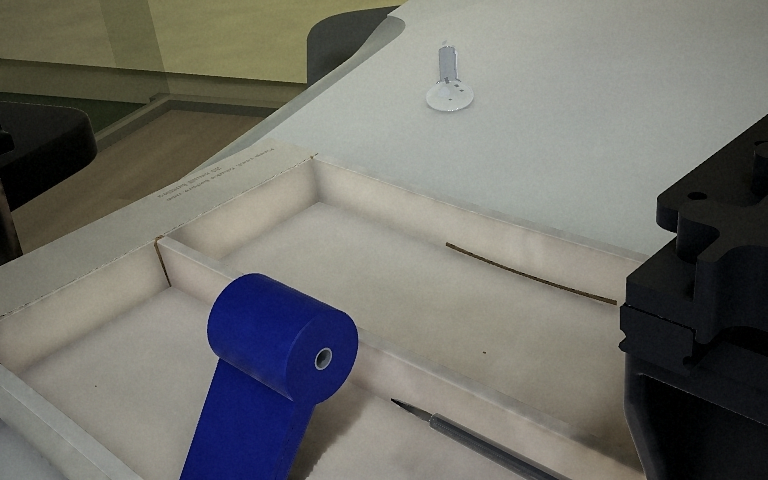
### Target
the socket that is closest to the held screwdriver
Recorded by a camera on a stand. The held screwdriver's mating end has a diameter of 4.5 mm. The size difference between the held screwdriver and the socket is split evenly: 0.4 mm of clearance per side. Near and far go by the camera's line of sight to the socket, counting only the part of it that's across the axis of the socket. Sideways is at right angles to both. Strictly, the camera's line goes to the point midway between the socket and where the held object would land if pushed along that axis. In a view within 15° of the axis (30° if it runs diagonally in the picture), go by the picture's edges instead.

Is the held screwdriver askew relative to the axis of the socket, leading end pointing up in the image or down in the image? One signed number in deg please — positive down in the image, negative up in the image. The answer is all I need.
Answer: +0.5
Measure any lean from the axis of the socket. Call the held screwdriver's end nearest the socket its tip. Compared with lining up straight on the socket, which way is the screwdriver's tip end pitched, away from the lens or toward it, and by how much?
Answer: Away from the lens, 4.3°
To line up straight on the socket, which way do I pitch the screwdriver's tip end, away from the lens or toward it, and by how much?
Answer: Toward the lens, 4.3°
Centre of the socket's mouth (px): (323, 358)
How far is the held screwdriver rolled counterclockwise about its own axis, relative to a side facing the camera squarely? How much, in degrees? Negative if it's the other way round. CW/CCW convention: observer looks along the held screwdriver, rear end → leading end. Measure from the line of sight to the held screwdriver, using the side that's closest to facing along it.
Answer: +12.5
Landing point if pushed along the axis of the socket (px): (341, 371)
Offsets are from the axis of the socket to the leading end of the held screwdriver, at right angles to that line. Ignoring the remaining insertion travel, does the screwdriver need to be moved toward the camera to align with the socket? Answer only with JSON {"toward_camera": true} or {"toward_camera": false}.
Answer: {"toward_camera": true}
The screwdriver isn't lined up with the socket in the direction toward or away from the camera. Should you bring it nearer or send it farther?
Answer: Nearer
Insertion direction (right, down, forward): [-0.73, -0.28, 0.62]
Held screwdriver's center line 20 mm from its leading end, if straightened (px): (453, 431)
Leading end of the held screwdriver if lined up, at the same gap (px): (376, 387)
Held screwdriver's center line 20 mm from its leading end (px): (450, 428)
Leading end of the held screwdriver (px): (394, 399)
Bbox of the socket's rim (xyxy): [316, 349, 330, 367]
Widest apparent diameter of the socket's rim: 20 px
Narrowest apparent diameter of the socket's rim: 12 px
